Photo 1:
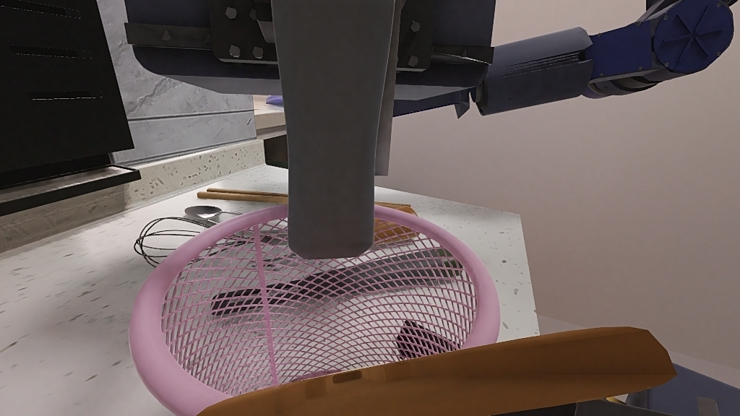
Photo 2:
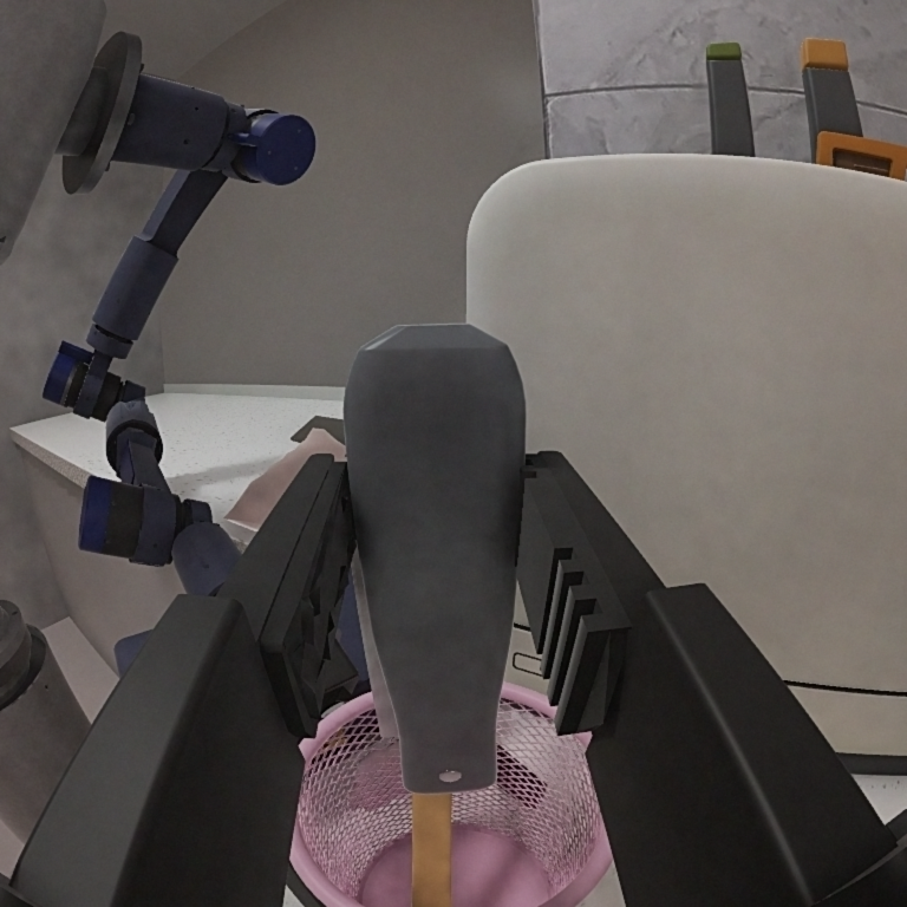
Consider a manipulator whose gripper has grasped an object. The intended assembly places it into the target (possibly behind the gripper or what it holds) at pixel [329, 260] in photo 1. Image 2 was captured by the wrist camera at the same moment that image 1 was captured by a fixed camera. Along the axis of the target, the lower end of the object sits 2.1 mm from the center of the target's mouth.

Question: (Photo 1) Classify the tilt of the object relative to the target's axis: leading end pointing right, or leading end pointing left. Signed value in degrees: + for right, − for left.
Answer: -1
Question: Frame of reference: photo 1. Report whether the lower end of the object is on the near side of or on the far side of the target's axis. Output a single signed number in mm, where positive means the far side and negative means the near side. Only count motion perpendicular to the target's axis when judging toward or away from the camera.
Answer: 0.5
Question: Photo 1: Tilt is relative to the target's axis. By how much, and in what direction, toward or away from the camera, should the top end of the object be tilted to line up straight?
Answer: 3° toward the camera
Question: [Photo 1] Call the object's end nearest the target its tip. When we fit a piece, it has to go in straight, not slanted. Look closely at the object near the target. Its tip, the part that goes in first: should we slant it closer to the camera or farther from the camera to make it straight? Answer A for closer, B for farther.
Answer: B
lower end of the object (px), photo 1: (330, 252)
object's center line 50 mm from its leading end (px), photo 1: (333, 40)
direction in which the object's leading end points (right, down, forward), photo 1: [-0.06, 0.93, 0.35]
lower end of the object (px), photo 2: (449, 782)
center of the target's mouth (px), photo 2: (451, 784)
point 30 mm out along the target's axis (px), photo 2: (449, 707)
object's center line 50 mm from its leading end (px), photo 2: (442, 633)
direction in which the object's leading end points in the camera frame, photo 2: [0.02, 0.95, 0.31]
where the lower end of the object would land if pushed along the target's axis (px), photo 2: (449, 786)
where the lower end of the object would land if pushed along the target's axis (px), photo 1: (330, 258)
